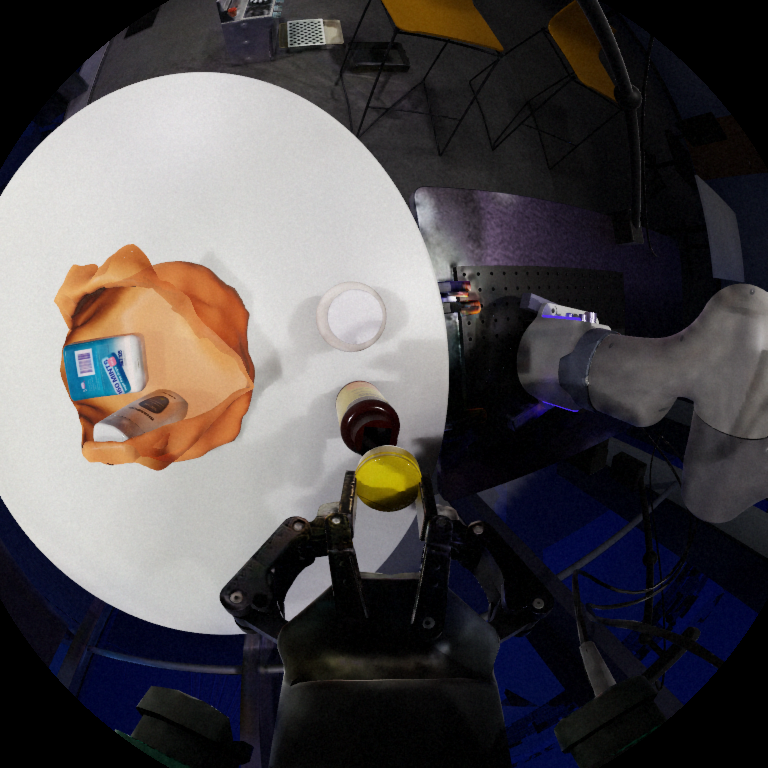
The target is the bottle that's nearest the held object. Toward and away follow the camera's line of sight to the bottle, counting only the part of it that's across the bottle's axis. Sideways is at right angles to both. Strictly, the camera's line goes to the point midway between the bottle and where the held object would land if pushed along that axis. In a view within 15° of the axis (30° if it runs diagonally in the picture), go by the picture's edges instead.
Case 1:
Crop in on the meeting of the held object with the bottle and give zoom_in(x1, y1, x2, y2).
zoom_in(330, 400, 450, 520)
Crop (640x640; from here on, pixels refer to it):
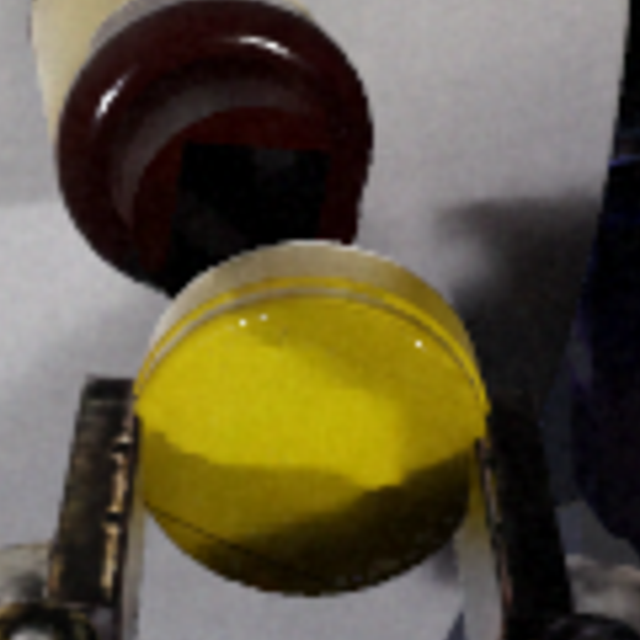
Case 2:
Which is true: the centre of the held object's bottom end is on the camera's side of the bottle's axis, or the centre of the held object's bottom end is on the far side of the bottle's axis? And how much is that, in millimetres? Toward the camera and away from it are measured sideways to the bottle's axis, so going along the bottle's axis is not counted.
5.0 mm to the far side
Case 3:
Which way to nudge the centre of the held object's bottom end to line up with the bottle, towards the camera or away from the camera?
Towards
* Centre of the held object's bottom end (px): (310, 393)
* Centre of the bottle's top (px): (247, 216)
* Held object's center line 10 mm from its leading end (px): (308, 437)
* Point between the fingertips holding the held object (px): (304, 445)
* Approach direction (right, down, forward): [-0.21, -0.22, 0.95]
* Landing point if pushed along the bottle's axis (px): (246, 252)
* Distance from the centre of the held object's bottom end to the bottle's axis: 5.5 mm
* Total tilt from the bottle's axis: 14°
